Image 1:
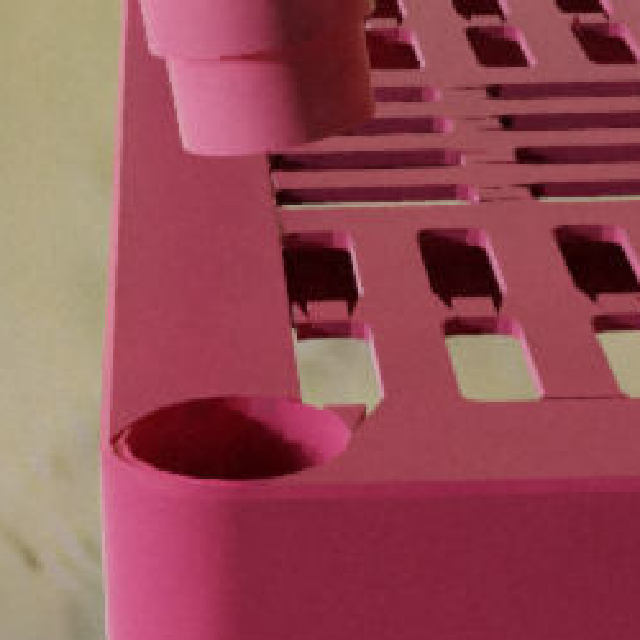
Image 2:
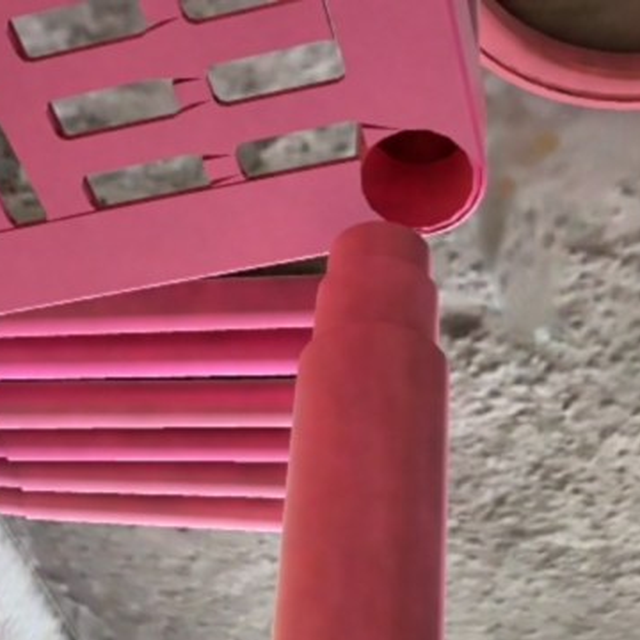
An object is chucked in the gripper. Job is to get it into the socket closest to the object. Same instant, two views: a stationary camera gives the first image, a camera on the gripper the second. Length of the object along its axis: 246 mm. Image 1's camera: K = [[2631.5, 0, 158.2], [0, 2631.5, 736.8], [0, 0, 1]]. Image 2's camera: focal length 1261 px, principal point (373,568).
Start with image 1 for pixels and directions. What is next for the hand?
Swing the object's tail end 10 degrees to the right and 2 degrees nearer to the camera, pivoting on its leading end. Move the object 4.1 mm to the left and 5.0 mm nearer to the camera. Then guide it straight in.
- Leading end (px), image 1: (279,126)
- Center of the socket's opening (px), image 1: (237,438)
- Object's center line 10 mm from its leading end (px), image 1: (260,17)
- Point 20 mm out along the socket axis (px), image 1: (234,233)
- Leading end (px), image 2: (380,259)
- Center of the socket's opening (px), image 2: (417,179)
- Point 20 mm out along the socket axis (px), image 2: (414,244)
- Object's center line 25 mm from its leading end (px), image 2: (373,374)
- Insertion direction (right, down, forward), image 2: [0.04, -0.77, 0.64]
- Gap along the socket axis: 28.5 mm
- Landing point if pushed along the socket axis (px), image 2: (386,165)
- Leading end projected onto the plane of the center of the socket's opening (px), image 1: (280,418)
